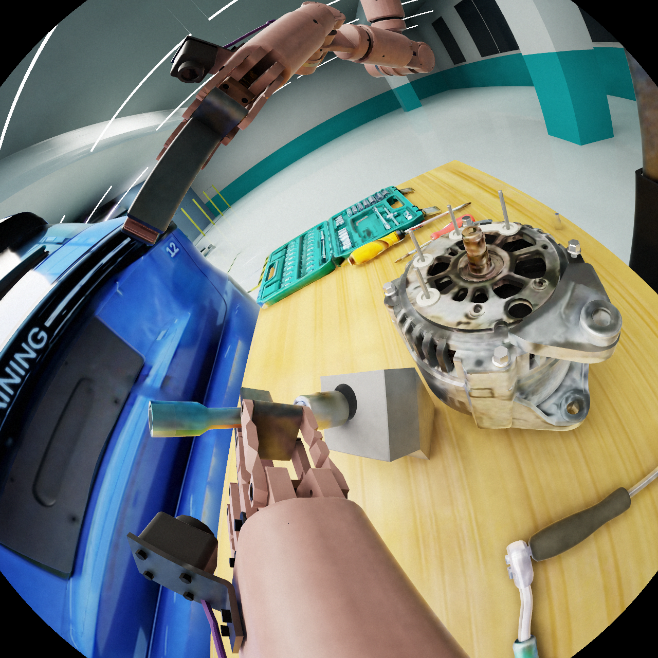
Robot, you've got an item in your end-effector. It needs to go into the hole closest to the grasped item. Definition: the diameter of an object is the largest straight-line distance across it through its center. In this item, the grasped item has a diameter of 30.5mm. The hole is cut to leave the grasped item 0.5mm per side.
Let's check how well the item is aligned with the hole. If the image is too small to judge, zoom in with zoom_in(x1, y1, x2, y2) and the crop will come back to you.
zoom_in(200, 310, 430, 540)
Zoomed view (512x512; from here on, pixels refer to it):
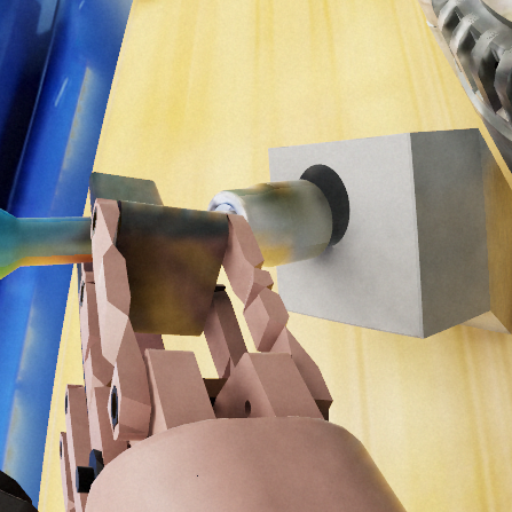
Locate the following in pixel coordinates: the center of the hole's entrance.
(321, 206)
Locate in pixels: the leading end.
(304, 219)
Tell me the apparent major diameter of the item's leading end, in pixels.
80 px
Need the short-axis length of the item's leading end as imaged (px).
54 px
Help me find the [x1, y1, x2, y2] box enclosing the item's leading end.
[278, 179, 333, 258]
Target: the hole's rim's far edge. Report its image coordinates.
(295, 209)
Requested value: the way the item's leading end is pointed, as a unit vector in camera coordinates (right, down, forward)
[0.75, 0.08, 0.65]
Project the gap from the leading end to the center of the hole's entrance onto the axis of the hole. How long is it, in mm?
4 mm
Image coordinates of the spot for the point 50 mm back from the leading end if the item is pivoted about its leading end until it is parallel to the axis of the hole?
(186, 234)
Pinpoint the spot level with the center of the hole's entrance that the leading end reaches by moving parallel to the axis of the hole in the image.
(312, 218)
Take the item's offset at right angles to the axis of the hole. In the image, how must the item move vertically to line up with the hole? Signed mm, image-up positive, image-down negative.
+4 mm
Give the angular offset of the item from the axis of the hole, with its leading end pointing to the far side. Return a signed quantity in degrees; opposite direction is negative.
4
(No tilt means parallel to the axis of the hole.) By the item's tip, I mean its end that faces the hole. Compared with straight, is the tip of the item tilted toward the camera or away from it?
The tip is tilted 4° away from the camera.
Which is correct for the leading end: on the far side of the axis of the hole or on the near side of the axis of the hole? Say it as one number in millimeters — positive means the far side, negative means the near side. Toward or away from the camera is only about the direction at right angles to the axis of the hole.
6
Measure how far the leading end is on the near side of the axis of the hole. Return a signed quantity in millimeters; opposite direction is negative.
-6
